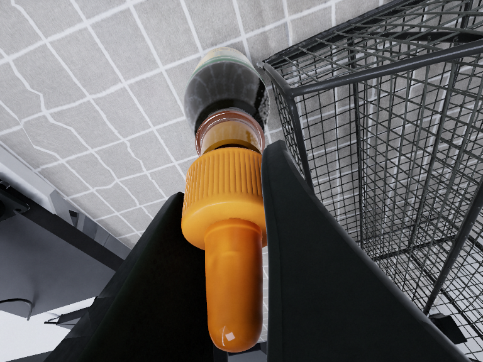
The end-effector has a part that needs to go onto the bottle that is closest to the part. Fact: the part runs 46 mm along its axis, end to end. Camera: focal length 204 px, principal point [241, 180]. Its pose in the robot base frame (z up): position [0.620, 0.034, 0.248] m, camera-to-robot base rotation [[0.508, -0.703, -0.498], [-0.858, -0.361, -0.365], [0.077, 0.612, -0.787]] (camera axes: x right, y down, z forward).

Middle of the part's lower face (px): [232, 182]
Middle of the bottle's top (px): [232, 168]
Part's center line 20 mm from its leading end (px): [233, 233]
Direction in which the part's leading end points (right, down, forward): [-0.05, -0.72, 0.69]
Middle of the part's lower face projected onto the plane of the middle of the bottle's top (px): [231, 169]
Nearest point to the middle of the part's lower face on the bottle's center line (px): [233, 181]
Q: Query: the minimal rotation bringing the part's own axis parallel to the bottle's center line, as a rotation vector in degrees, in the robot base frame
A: [-3, 8, 0]
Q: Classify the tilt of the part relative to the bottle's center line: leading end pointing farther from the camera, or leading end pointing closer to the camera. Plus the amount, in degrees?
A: 8° closer
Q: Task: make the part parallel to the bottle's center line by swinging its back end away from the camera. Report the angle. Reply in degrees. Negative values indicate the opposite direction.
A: -8
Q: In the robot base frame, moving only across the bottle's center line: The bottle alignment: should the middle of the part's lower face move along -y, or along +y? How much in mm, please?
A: 0.1 mm -y
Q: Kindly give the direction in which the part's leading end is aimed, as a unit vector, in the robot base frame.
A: [0.14, 0.05, -0.99]
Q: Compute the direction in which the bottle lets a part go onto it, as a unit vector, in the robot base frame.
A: [0.00, 0.00, -1.00]
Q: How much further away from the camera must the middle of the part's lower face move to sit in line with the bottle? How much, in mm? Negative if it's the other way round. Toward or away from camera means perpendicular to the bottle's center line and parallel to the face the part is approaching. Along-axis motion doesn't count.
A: -0.4
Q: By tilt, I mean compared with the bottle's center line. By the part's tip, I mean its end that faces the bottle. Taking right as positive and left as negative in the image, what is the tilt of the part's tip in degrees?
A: 2°
